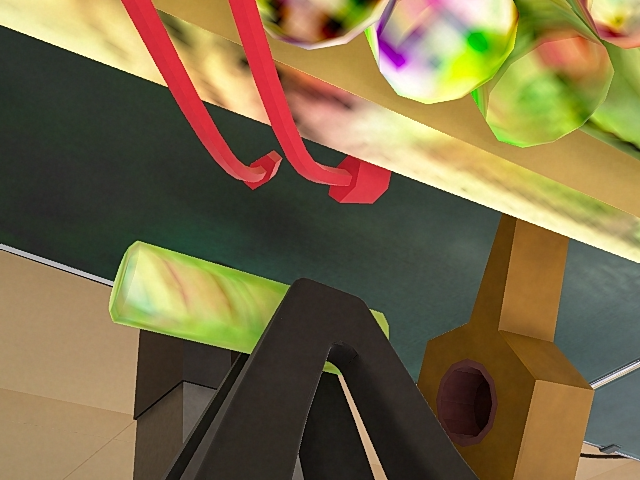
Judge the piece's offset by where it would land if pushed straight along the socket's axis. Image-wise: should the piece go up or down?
Down
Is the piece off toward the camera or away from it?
away
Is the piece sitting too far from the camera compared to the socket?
Yes
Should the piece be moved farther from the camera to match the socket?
No
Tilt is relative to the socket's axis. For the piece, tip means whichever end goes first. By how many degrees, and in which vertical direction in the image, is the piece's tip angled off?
3.3° down
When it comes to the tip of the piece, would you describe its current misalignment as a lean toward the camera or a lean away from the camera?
Toward
